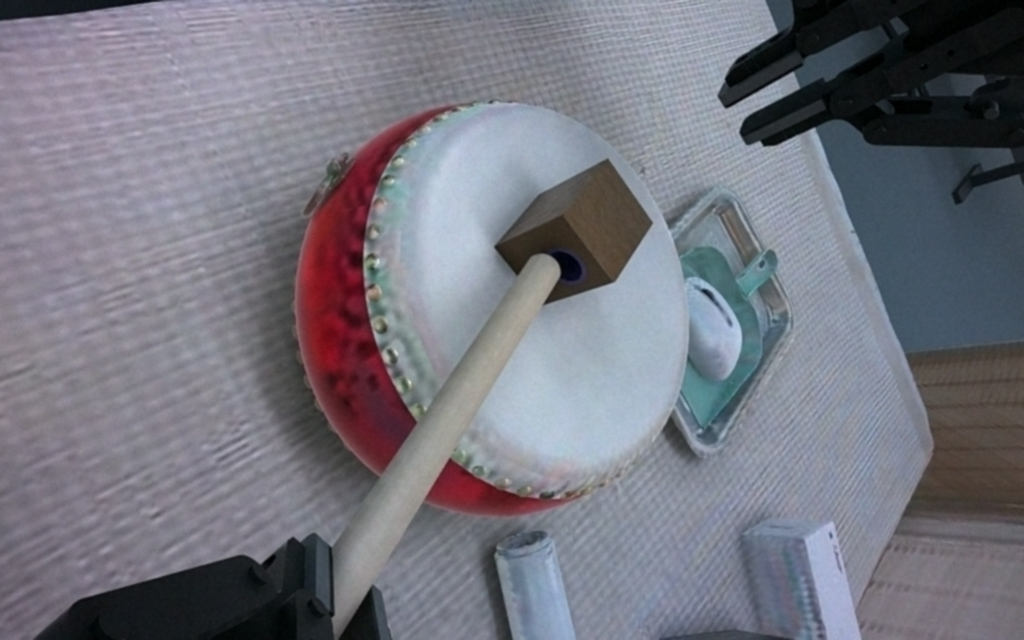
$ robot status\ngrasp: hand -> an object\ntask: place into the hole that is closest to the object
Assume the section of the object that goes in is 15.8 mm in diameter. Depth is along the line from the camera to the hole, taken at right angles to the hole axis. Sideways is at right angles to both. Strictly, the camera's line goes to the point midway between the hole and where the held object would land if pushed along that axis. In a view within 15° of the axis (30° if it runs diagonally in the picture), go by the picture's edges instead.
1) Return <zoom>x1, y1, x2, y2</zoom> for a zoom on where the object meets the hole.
<zoom>470, 210, 610, 350</zoom>
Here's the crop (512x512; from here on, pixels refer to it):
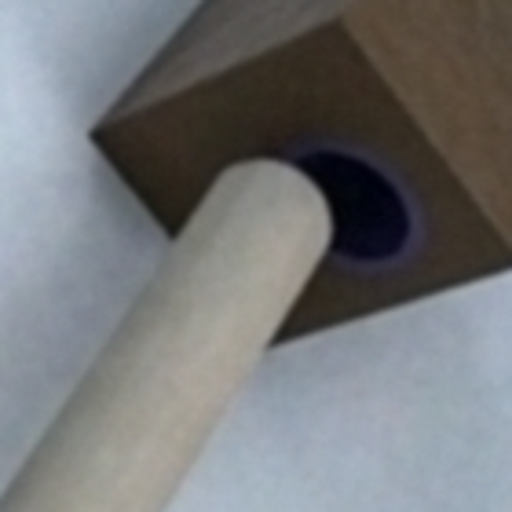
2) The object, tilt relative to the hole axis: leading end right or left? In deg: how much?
left, 3 deg
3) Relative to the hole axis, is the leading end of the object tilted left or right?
left
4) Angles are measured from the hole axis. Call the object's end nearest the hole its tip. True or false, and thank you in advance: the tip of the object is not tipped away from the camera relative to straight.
False
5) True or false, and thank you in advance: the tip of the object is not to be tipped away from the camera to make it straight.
True
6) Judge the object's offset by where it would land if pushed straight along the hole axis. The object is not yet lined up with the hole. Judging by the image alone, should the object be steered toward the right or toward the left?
Toward the right
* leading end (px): (276, 205)
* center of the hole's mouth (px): (347, 206)
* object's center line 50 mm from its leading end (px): (107, 468)
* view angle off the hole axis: 49 deg
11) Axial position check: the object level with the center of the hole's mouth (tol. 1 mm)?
no
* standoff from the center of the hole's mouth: 5 mm
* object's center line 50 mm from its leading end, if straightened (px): (67, 480)
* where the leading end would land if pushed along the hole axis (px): (295, 181)
